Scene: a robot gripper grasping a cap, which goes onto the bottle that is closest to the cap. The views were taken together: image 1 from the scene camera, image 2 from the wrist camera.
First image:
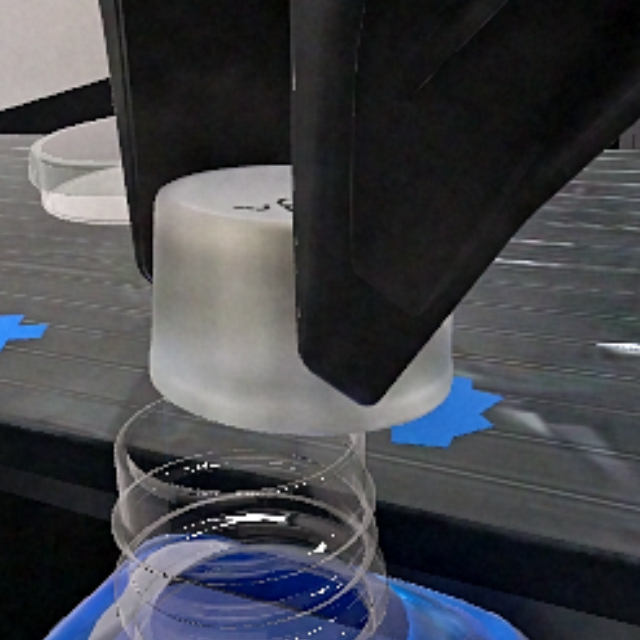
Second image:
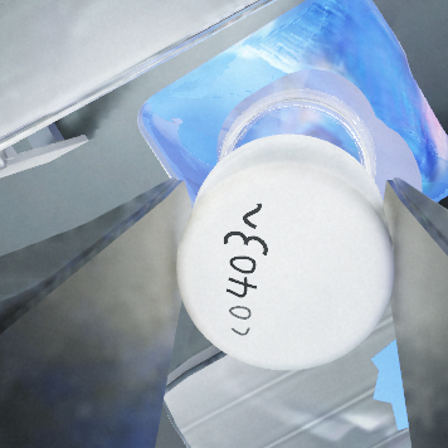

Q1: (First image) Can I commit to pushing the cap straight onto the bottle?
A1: Not yet. Tilt the cap's back end 5° left and 3° closer to the camera, pivoting on its leading end. Shift the cap 8.9 mm left and 4.5 mm closer to the camera. Then guide it straight on.
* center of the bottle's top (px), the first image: x=237, y=431
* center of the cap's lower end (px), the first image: x=297, y=372
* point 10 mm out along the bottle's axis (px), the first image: x=230, y=363
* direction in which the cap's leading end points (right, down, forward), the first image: [0.01, 0.97, 0.25]
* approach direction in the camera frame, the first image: [0.11, 0.95, 0.28]
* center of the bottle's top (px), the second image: x=293, y=178
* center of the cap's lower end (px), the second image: x=290, y=229
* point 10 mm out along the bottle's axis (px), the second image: x=293, y=185
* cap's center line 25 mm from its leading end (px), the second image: x=286, y=274
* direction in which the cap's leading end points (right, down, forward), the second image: [-0.05, -0.30, 0.95]
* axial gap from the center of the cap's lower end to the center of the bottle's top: 6.0 mm
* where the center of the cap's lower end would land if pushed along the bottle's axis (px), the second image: x=290, y=223
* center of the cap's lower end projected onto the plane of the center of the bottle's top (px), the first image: x=301, y=411
